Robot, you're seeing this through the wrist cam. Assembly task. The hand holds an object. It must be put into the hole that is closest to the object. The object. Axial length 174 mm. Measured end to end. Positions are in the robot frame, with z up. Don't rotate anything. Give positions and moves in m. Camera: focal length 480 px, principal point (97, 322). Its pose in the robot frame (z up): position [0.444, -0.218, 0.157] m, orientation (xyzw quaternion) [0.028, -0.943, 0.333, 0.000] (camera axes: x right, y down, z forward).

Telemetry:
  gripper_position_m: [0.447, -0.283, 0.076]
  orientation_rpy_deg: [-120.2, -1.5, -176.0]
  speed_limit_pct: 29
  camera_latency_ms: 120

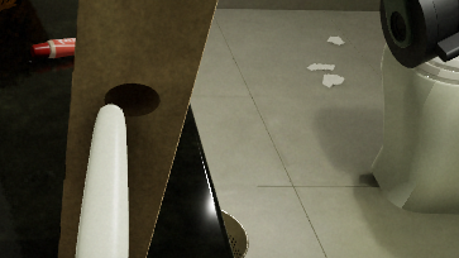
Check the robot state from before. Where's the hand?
[0.447, -0.283, 0.076]
